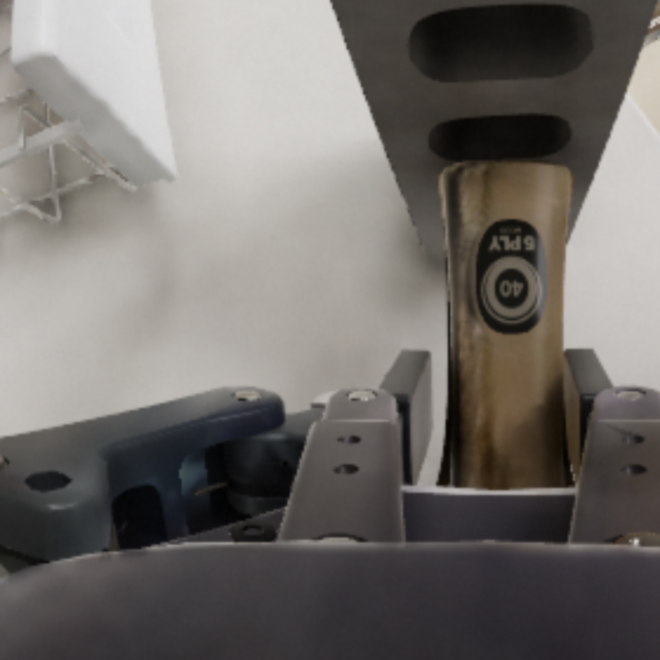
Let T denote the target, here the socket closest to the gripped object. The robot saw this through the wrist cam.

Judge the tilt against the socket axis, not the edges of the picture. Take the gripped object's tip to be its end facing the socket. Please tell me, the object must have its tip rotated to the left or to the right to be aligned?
To the left.

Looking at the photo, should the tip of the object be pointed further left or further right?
It should be pointed further left.

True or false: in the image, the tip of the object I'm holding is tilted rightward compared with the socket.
True

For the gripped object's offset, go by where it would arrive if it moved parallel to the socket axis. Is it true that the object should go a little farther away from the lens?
No

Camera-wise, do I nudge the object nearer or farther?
nearer

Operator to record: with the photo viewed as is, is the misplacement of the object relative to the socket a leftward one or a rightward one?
Rightward

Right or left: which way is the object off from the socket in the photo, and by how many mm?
Right, 1 mm
